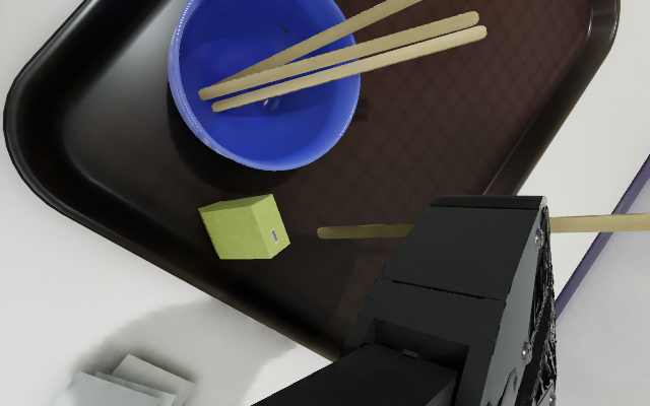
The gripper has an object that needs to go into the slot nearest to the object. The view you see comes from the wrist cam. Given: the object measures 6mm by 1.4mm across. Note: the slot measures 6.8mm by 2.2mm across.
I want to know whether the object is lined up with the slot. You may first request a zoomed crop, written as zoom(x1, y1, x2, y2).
zoom(230, 160, 390, 320)
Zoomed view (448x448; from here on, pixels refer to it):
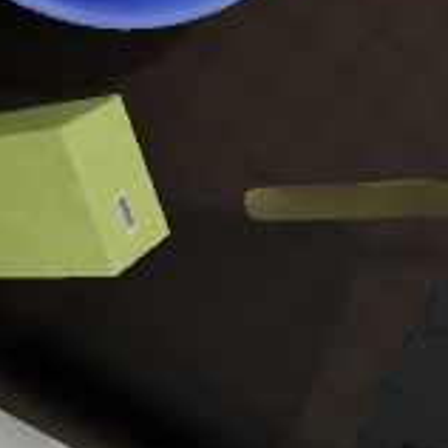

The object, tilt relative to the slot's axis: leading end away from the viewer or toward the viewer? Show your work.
If it were straight, the object would be seen about 52° from end-on
It's seen about 58° from end-on
Its rear end leans 58 - 52 = 6° away from the viewer, so its leading end points toward the viewer
=> Toward

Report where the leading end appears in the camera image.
(246, 204)

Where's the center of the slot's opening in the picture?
(126, 212)

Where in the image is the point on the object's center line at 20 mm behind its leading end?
(349, 201)

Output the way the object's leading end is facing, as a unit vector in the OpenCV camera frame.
[-0.86, 0.07, 0.50]

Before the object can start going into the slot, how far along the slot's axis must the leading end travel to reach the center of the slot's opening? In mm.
27.6 mm

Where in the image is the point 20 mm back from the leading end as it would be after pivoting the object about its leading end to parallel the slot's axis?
(343, 199)

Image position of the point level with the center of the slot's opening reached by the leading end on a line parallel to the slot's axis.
(133, 211)
